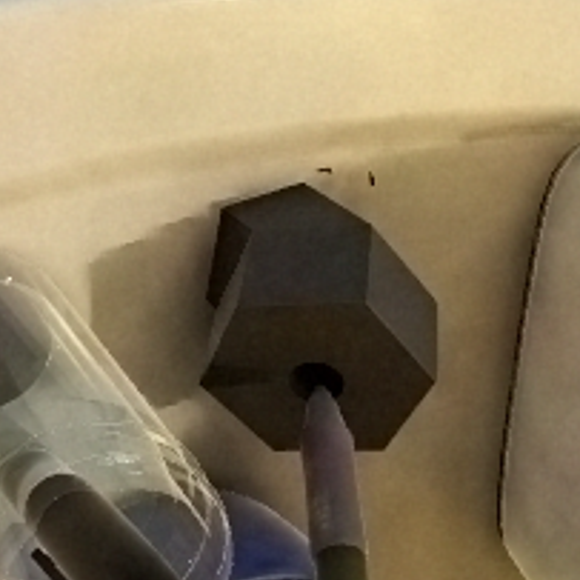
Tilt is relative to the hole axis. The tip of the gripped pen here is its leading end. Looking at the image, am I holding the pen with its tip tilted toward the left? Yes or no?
Yes
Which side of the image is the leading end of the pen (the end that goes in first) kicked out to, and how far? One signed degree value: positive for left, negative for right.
9°
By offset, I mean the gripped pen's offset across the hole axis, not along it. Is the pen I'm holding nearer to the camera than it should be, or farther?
It's nearer than it should be.
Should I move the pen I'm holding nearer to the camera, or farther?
I should move it farther.
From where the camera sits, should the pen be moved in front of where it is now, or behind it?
behind
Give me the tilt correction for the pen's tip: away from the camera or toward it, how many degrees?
Toward the camera, 3°
